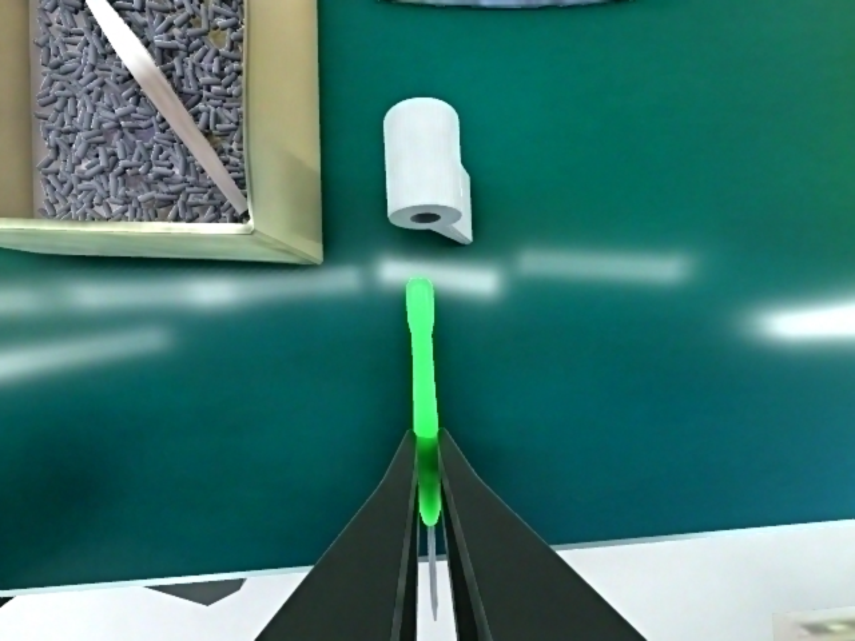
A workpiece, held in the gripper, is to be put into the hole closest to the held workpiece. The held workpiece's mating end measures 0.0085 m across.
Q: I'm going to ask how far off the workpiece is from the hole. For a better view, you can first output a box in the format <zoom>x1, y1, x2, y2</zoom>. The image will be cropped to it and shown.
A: <zoom>300, 150, 510, 360</zoom>
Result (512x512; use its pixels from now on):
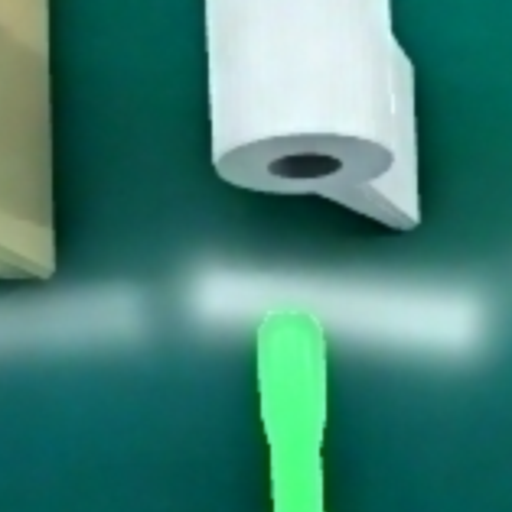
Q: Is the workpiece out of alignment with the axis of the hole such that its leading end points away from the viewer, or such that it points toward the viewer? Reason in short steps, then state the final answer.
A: If it were straight, the workpiece would be seen about 83° from end-on
It's seen about 91° from end-on
Its rear end leans 91 - 83 = 8° away from the viewer, so its leading end points toward the viewer
Final answer: Toward
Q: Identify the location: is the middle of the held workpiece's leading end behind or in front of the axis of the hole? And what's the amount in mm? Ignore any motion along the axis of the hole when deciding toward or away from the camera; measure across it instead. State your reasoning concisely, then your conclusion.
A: Leading end at [289, 312], hole at [304, 166]
Gap along the axis ≈ 17.7 mm
Pushed straight in, it lands at [282, 176]
Its miss has a component of 8.9 px away from the viewer
Scale that way ≈ 2.54 px/mm
Offset = 8.9 / 2.54 = 3.5 mm
Final answer: Behind, 3.5 mm
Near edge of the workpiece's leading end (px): [288, 312]
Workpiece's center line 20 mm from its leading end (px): [296, 461]
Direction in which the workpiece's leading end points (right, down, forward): [-0.04, -0.99, -0.16]
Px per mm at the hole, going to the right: 8.0
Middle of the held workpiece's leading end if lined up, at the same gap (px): [311, 307]
